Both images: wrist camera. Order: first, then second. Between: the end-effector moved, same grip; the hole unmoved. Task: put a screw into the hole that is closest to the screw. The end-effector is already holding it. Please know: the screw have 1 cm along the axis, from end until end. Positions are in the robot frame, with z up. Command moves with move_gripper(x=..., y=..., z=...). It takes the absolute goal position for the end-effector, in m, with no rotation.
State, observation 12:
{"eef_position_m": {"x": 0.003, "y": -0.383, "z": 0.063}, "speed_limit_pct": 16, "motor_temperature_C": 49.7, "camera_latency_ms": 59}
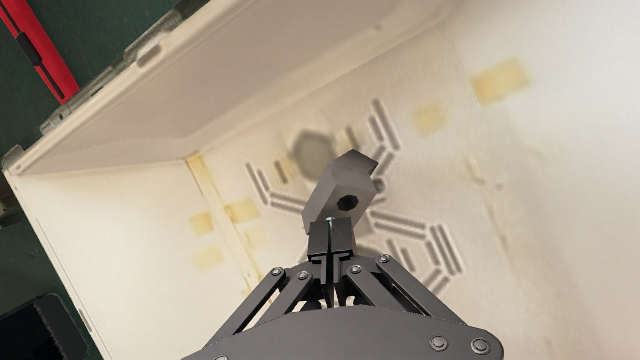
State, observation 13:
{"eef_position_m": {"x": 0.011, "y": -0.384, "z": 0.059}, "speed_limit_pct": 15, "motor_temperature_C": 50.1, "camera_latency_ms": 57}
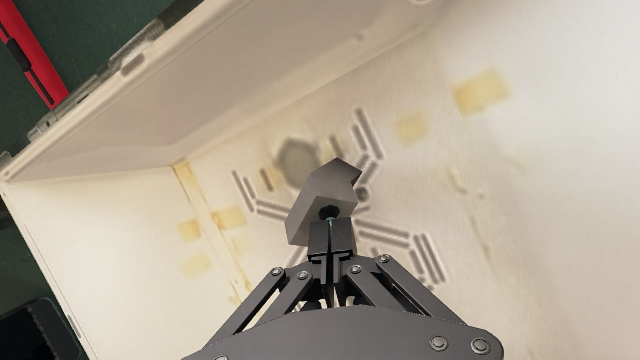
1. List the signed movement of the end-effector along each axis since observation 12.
{"x": 0.008, "y": -0.001, "z": -0.004}
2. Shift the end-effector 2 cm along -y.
move_gripper(x=0.011, y=-0.404, z=0.059)
